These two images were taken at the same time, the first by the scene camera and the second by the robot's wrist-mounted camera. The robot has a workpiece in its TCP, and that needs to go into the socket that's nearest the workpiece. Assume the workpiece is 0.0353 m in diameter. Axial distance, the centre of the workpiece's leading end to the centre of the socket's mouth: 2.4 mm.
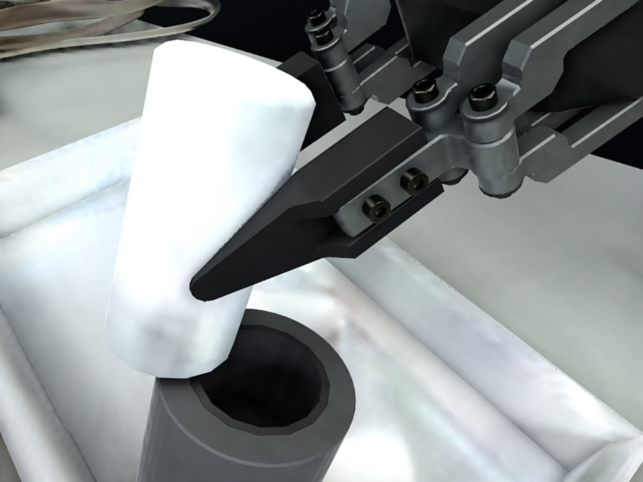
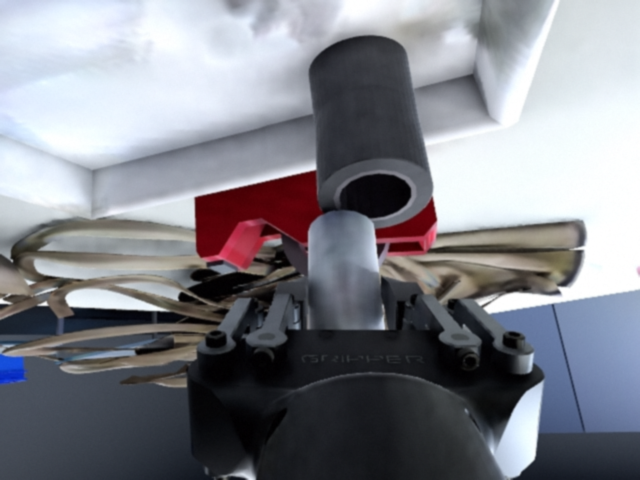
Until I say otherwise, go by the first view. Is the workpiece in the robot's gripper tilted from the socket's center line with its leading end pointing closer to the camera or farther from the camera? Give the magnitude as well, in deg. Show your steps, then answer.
If it were straight, the workpiece would be seen about 46° from end-on
It's seen about 48° from end-on
Its tail end leans 48 - 46 = 2° farther from the camera, so its leading end points closer to the camera
Answer: 2° closer
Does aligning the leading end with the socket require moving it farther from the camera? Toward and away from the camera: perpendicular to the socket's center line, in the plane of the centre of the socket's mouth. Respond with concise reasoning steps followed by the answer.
The first view: leading end at (169, 336), socket at (261, 373)
The second view: leading end at (341, 228), socket at (375, 197)
Let g be the gap along the axis, d the offset away from the first view's camera, and s the offset to the right in the first view
s ≈ -28.2 mm
In the first view it looks 1.6 mm out along the axis: 0.7 g + 0.71 d + 0.1 s = 1.6
In the second view it looks 14.1 mm out along the axis: 0.8 g - 0.37 d - 0.48 s = 14.1
Solving: g = 2.5 mm, d = 3.8 mm
Answer: No
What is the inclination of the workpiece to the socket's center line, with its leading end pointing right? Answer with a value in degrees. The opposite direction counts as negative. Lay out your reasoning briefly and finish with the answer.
Leading end at (169, 336)
50 mm back along its center line: (210, 182)
If it were straight, that would be at (201, 183)
The difference has a component of 8.4 px right
At about 4.29 px/mm, that's 8.4 / 4.29 = 2.0 mm
Its tail end leans asin(2.0 / 50) = 2° that way, so its leading end points left
Answer: -2
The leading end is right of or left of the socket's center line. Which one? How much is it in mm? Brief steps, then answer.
Leading end at (169, 336), socket at (261, 373)
Gap along the axis ≈ 2.4 mm
Pushed straight in, it lands at (168, 342)
Its miss has a component of 98.1 px left
Scale that way ≈ 3.48 px/mm
Offset = 98.1 / 3.48 = 28.2 mm
Answer: 28.2 mm left
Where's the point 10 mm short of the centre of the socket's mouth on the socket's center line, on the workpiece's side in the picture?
(270, 349)
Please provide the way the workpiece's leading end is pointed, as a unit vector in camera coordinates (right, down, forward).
[-0.33, 0.83, 0.44]
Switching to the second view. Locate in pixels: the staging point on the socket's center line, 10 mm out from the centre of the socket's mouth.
(376, 213)
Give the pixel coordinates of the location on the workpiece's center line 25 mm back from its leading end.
(343, 267)
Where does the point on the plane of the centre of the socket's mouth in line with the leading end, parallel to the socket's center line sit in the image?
(341, 224)
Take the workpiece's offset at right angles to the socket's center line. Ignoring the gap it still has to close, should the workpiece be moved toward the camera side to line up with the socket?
Yes
